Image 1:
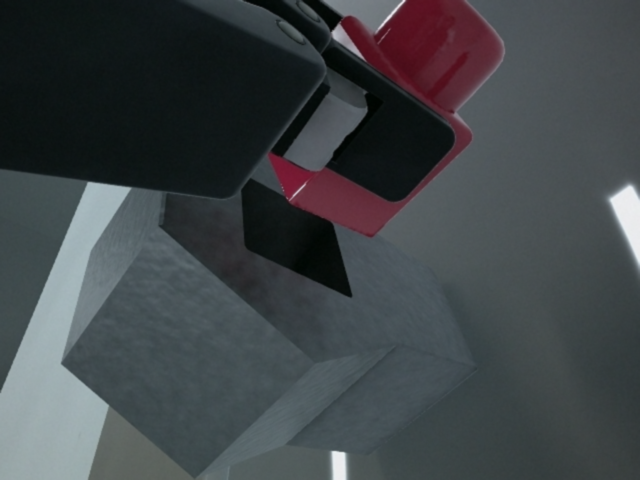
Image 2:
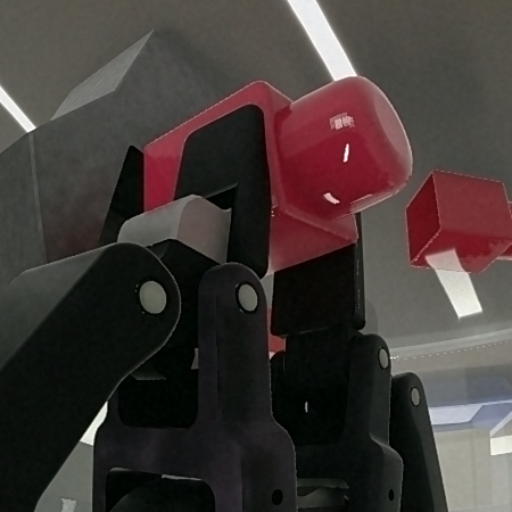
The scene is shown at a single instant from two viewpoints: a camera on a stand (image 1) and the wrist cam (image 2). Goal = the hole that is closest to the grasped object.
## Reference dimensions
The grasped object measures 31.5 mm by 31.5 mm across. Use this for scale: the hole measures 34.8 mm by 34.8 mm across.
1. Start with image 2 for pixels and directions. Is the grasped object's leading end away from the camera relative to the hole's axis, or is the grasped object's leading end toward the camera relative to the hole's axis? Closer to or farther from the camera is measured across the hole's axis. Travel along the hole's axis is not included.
toward
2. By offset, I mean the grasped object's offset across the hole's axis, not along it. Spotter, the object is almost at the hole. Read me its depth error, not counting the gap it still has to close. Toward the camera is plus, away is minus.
+5.0 mm
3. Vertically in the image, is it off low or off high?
Low
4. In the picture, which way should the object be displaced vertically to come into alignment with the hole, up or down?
Up
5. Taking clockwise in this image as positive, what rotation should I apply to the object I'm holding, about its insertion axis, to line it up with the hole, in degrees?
+15°
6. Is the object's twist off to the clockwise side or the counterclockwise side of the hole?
counterclockwise
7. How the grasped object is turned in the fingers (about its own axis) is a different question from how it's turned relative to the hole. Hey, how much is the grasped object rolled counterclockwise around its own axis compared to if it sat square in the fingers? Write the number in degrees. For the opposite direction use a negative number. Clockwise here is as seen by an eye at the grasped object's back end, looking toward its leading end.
11
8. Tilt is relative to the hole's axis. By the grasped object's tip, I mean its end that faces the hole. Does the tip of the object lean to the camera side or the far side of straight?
It leans to the camera side, by 2°.
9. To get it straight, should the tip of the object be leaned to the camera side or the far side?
Lean it 2° to the far side.
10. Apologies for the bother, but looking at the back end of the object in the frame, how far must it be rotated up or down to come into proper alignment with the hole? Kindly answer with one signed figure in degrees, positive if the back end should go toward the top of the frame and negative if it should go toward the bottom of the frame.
-2°
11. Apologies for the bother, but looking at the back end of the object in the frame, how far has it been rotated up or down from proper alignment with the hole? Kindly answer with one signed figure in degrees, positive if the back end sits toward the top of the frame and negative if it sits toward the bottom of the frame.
+2°
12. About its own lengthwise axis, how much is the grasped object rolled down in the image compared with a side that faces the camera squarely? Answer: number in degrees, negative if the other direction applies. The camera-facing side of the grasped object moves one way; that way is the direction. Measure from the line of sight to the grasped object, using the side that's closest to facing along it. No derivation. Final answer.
-31
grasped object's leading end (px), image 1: (313, 182)
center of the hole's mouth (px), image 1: (294, 233)
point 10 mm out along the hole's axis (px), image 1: (316, 208)
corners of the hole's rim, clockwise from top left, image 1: (239, 172), (332, 222), (353, 299), (244, 248)
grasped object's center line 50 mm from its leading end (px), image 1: (451, 33)
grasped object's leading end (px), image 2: (190, 218)
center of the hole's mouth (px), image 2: (161, 223)
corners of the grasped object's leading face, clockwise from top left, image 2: (143, 144), (226, 182), (236, 286), (144, 264)
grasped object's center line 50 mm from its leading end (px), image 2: (362, 138)
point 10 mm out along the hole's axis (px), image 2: (185, 214)
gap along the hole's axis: 15.3 mm
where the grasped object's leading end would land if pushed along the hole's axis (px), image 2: (151, 233)
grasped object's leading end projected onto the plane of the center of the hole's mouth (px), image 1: (280, 221)
